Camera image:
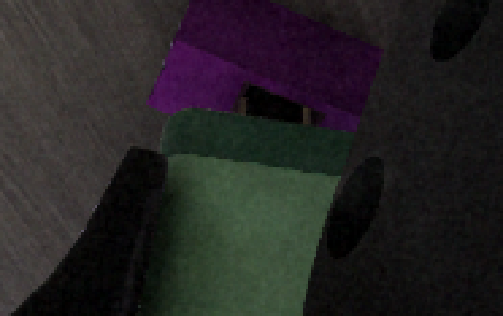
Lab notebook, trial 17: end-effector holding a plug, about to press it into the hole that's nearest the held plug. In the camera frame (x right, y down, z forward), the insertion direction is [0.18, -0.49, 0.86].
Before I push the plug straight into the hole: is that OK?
No. Swing the plug's rear end 7° left, pivoting on its leading end. Turn it 13° clockwise, as seen from its rear end. Move the plug 0.0011 m right and 0.0057 m farther from the camera. Then push it straight in.

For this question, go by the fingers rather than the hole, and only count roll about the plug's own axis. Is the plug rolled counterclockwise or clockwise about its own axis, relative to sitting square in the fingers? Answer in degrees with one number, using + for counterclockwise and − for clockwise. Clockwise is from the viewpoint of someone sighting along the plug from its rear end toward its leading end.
12

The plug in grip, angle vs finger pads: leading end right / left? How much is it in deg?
0°

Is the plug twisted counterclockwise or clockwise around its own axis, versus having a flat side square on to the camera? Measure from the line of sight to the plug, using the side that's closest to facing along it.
clockwise

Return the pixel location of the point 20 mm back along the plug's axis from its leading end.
(269, 184)

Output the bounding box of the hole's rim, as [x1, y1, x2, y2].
[236, 84, 320, 139]

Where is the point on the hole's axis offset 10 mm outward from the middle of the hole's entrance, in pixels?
(271, 144)

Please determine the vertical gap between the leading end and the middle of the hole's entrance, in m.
0.0068

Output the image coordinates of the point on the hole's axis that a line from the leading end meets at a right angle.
(273, 133)

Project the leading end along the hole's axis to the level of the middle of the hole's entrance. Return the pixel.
(276, 91)

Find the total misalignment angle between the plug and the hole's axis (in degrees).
7
